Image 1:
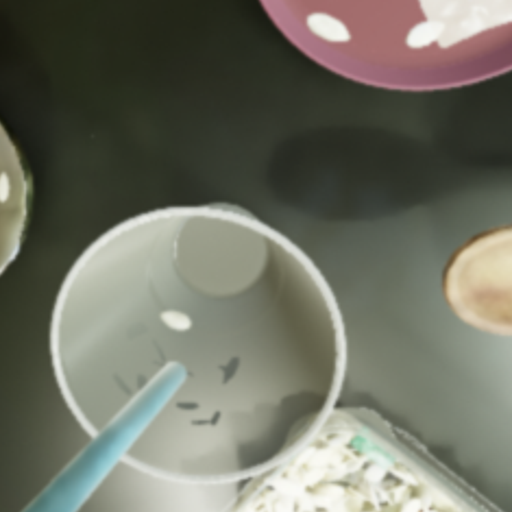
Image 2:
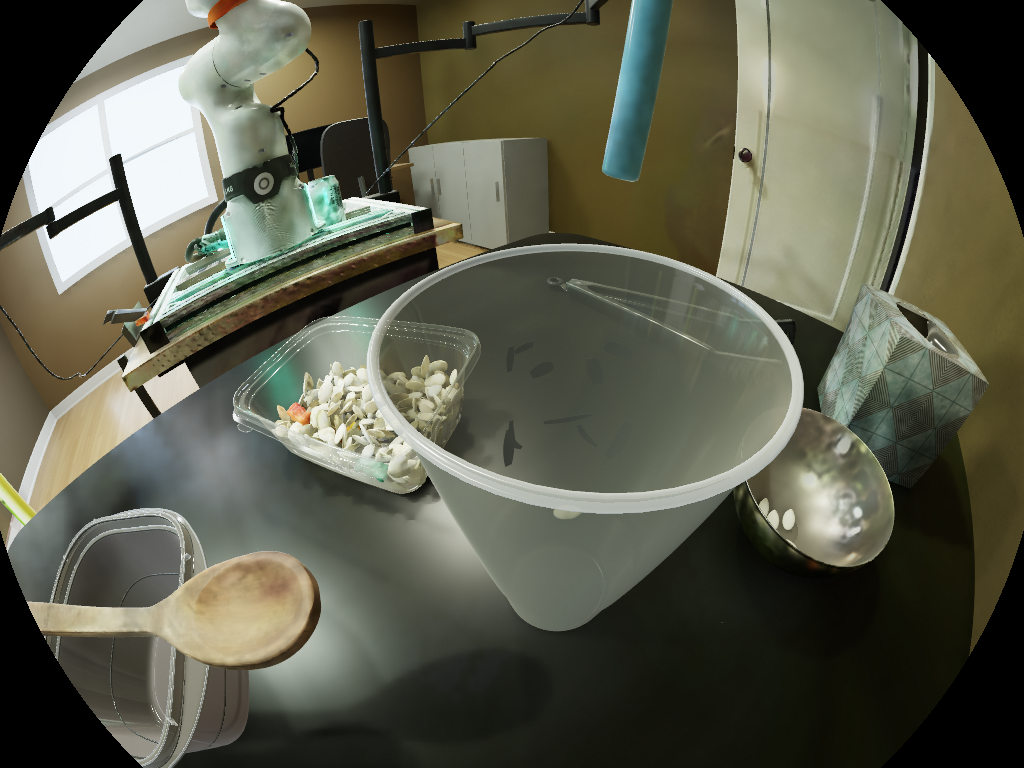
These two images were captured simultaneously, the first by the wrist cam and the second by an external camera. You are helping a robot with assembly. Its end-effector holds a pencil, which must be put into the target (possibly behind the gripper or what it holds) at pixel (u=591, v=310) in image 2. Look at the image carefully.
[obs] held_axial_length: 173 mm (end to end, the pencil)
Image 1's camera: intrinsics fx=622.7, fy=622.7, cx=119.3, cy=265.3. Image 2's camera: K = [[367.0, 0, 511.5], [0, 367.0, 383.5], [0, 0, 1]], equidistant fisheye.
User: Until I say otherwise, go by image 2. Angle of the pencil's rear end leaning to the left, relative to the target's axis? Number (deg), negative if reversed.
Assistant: -10
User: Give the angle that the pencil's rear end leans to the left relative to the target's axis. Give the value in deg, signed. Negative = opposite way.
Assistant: -10
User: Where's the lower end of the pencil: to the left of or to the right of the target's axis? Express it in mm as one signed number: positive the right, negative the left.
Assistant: 3.9
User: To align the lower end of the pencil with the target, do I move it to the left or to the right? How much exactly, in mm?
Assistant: Left, 3.9 mm
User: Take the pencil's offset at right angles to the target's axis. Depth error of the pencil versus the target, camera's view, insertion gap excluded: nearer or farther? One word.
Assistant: nearer
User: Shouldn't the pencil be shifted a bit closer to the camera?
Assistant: No
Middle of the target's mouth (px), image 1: (190,353)
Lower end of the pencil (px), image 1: (176,372)
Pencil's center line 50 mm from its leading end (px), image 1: (111,443)
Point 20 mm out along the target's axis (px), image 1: (183,376)
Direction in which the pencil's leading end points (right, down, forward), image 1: [0.36, -0.15, 0.92]
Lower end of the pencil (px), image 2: (619,178)
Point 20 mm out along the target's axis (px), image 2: (596,223)
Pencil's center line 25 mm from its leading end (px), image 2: (644,49)
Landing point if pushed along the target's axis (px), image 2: (608,321)
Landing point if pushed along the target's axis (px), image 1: (187,337)
